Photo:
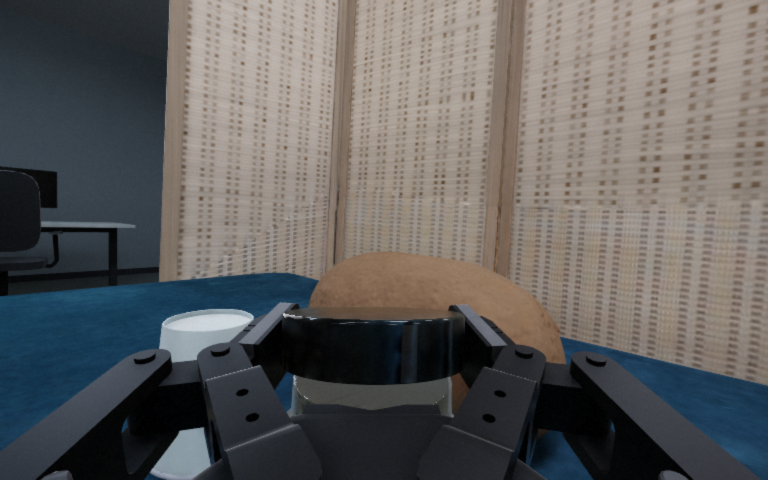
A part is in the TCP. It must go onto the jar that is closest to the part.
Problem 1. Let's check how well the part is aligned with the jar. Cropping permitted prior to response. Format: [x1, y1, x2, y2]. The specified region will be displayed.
[260, 150, 590, 480]
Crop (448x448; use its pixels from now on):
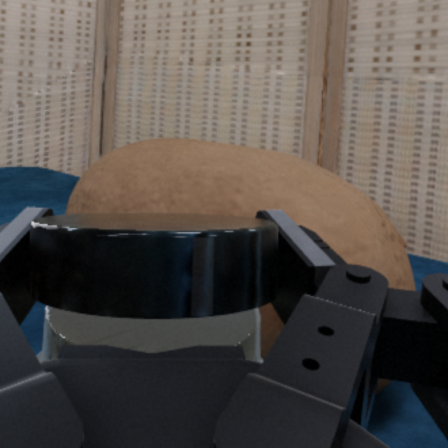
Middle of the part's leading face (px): (154, 285)
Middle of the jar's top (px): (153, 303)
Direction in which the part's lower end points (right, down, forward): [-0.01, 0.99, -0.12]
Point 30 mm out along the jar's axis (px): (157, 194)
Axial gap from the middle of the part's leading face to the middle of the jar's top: 6.0 mm
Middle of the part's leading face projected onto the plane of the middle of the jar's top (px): (153, 308)
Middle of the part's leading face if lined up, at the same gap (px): (154, 281)
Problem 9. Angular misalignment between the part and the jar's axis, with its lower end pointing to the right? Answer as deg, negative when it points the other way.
1
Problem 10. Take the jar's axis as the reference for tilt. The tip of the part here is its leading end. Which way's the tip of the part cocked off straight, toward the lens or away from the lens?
Toward
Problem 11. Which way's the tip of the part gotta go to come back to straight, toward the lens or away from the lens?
Away
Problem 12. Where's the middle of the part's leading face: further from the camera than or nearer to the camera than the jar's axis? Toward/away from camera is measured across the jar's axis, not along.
Nearer
